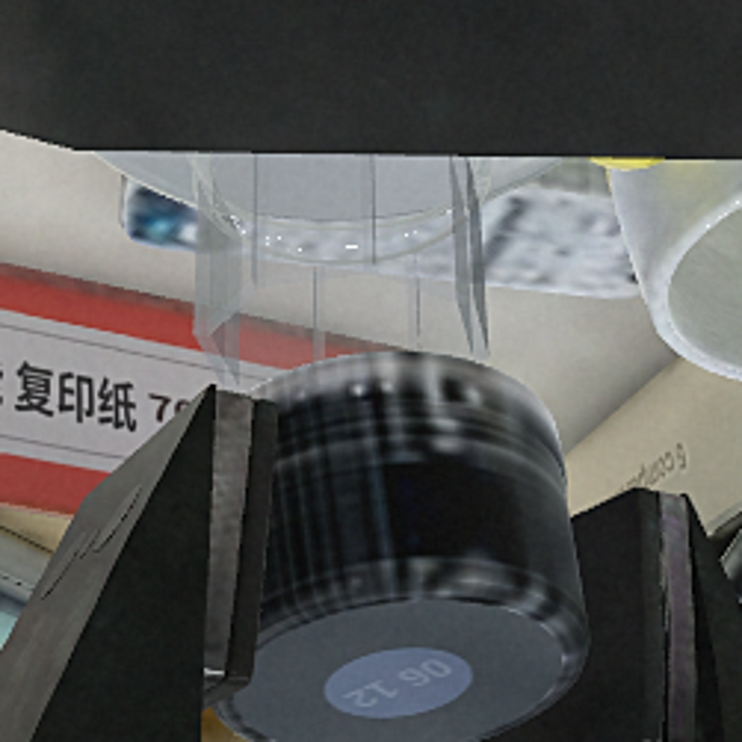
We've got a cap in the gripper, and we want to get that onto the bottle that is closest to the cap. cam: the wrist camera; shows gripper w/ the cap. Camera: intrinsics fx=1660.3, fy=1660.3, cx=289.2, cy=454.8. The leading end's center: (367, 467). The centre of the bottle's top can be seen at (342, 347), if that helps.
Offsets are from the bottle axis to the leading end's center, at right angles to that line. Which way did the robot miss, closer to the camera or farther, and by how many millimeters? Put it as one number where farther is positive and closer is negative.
-1.9 mm
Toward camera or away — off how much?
1.9 mm toward the camera.
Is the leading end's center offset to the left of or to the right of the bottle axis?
Right
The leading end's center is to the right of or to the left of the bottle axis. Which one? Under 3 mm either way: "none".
none
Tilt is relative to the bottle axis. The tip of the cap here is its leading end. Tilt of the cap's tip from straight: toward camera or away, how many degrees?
Away, 7°
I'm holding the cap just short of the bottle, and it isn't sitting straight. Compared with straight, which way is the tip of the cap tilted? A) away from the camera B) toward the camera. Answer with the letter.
A
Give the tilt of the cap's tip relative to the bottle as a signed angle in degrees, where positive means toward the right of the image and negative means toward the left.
-5°
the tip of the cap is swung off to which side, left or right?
left
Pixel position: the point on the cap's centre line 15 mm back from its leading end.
(389, 623)
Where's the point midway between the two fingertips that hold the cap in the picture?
(377, 498)
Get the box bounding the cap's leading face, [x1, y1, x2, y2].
[178, 348, 556, 566]
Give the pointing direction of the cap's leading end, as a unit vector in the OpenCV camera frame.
[-0.09, -0.82, 0.57]
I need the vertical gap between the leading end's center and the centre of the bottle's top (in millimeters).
12.9
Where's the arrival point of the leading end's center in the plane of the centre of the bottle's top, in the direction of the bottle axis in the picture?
(363, 335)
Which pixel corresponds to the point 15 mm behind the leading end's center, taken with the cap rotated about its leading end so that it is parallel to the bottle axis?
(372, 634)
